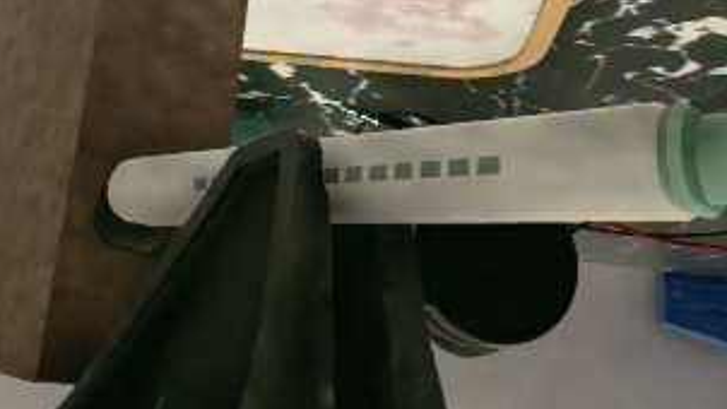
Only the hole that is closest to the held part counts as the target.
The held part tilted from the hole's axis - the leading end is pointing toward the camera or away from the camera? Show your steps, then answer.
If it were straight, the held part would be seen about 31° from end-on
It's seen about 35° from end-on
Its rear end leans 35 - 31 = 4° away from the camera, so its leading end points toward the camera
Answer: Toward
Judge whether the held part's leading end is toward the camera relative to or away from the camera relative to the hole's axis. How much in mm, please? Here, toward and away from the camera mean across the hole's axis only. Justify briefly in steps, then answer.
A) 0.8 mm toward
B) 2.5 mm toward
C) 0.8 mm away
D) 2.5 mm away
Leading end at (138, 192), hole at (135, 216)
Gap along the axis ≈ 5.8 mm
Pushed straight in, it lands at (120, 194)
Its miss has a component of 13.1 px toward the camera
Scale that way ≈ 5.18 px/mm
Offset = 13.1 / 5.18 = 2.5 mm
Answer: B
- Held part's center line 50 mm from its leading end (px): (380, 178)
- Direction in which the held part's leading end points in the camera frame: [-0.69, 0.12, 0.71]
